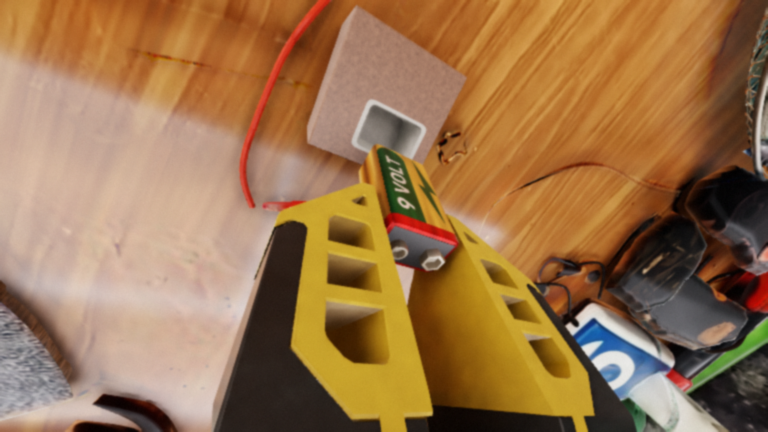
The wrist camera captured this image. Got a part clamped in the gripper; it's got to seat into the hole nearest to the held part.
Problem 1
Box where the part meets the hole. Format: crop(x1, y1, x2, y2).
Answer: crop(230, 60, 470, 300)
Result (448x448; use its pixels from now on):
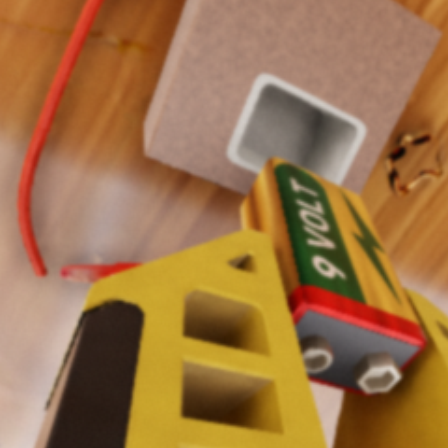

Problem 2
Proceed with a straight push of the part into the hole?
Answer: Not yet. Swing the part's back end 6.9 degrees right and 13.4 degrees up in the image, pivoting on its leading end. Shift the part 6.1 mm right and 8.7 mm up in the image. Then push it straight in.

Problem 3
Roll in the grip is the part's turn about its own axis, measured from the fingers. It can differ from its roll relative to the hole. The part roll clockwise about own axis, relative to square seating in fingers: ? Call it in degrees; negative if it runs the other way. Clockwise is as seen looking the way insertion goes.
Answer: 1.6
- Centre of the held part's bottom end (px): (301, 204)
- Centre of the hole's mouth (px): (298, 141)
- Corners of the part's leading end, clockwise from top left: (270, 151), (365, 196), (327, 248), (236, 212)
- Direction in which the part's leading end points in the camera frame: [-0.13, -0.65, 0.75]
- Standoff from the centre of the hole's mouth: 24.4 mm
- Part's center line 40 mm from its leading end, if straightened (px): (372, 281)
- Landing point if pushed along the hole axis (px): (275, 176)
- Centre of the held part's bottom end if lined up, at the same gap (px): (328, 163)
